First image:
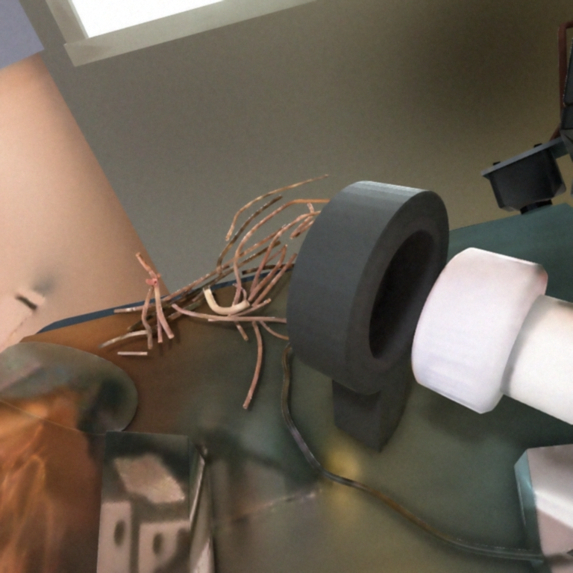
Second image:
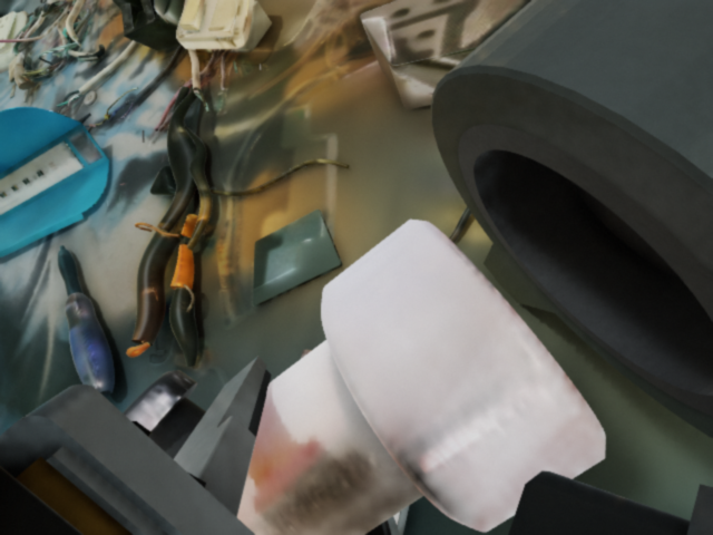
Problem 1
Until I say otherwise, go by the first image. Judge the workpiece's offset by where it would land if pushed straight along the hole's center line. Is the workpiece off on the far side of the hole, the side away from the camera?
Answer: Yes
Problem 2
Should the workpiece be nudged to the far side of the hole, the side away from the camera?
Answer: No
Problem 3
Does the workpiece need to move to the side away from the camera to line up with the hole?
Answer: No
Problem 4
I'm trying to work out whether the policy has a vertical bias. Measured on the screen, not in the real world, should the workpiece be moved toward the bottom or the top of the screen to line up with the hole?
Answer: Top
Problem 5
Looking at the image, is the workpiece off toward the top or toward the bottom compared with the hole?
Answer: It's off toward the bottom of the image.
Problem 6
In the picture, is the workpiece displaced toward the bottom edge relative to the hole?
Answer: Yes
